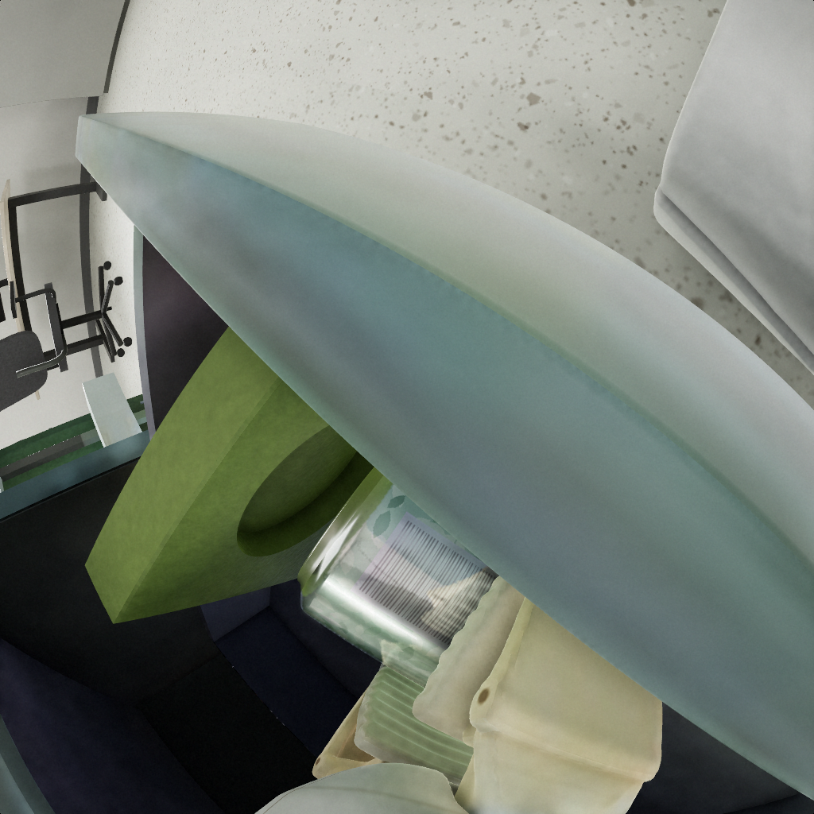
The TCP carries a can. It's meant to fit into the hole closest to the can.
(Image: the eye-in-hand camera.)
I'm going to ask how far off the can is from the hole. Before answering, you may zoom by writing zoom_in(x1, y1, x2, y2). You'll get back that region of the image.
zoom_in(170, 290, 560, 680)
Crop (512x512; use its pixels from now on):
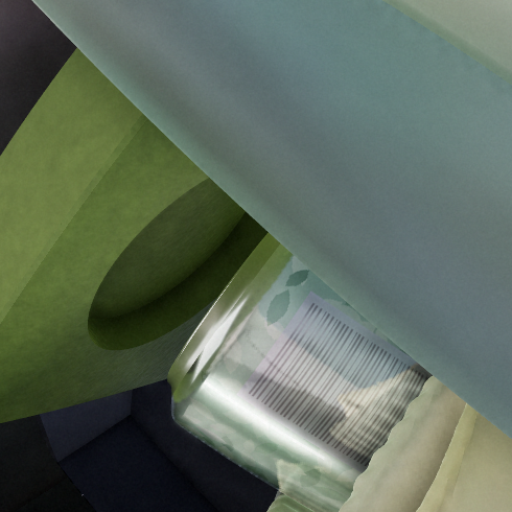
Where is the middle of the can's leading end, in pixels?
(226, 298)
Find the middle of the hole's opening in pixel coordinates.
(197, 262)
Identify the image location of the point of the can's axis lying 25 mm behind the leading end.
(309, 355)
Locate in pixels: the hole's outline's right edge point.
(291, 175)
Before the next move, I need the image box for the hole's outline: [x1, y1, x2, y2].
[87, 158, 291, 349]
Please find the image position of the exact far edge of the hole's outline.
(224, 290)
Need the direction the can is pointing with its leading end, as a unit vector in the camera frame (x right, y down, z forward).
[-0.82, -0.57, 0.09]
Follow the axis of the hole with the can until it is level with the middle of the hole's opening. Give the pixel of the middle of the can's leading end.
(195, 265)
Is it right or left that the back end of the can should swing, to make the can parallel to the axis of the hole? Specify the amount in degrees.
Left, 10°
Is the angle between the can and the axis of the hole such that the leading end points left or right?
Left
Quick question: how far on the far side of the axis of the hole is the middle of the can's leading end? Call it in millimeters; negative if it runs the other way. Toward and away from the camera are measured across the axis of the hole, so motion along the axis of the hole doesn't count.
0.8
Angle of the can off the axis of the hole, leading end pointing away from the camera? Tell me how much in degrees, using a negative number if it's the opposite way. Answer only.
-13
